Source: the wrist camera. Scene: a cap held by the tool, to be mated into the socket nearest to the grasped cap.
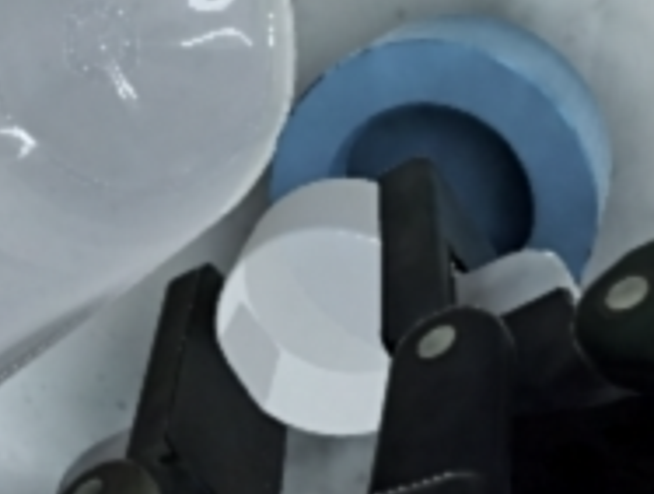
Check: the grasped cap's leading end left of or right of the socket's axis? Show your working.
Leading end at (349, 279), socket at (427, 208)
Gap along the axis ≈ 9.4 mm
Pushed straight in, it lands at (367, 256)
Its miss has a component of 58.5 px left
Scale that way ≈ 6.79 px/mm
Offset = 58.5 / 6.79 = 8.6 mm
=> Left
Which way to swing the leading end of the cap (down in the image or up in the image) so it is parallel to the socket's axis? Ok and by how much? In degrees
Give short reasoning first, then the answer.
Leading end at (349, 279)
10 mm back along its center line: (339, 310)
If it were straight, that would be at (327, 306)
The difference has a component of 3.1 px down in the image
At about 7.04 px/mm, that's 3.1 / 7.04 = 0.4 mm
Its rear end leans asin(0.4 / 10) = 2° that way, so its leading end points up in the image
=> 2 degrees down
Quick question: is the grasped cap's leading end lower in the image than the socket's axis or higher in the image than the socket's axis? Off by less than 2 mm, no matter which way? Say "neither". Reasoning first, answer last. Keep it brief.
Leading end at (349, 279), socket at (427, 208)
Gap along the axis ≈ 9.4 mm
Pushed straight in, it lands at (367, 256)
Its miss has a component of 54.5 px down in the image
Scale that way ≈ 6.58 px/mm
Offset = 54.5 / 6.58 = 8.3 mm
=> Lower
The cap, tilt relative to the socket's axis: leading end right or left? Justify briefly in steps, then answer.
Leading end at (349, 279)
10 mm back along its center line: (339, 310)
If it were straight, that would be at (327, 306)
The difference has a component of 12.4 px right
At about 7.41 px/mm, that's 12.4 / 7.41 = 1.7 mm
Its rear end leans asin(1.7 / 10) = 10° that way, so its leading end points left
=> Left
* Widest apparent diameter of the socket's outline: 215 px
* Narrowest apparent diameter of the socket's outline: 200 px
